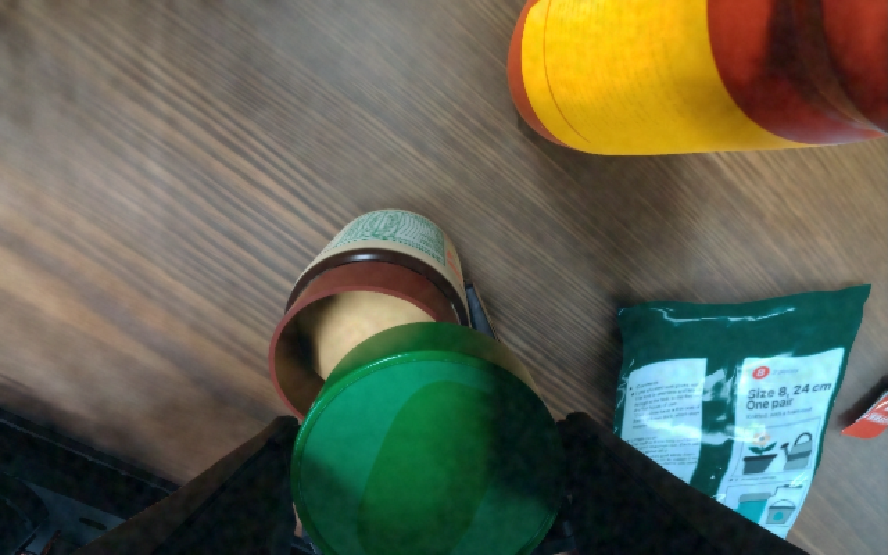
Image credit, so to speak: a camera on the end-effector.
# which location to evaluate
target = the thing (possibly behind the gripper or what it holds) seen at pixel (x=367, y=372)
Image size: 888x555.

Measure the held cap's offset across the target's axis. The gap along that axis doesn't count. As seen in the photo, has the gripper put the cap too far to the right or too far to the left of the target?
It has put it too far to the right.
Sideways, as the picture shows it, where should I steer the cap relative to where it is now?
Further left
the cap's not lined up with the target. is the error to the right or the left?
to the right
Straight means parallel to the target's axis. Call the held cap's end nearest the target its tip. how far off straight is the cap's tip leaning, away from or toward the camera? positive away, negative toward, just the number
+13°
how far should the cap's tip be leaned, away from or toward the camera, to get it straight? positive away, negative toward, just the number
-13°
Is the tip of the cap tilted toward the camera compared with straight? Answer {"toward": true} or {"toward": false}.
{"toward": false}
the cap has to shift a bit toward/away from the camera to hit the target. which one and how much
toward, 9.8 mm
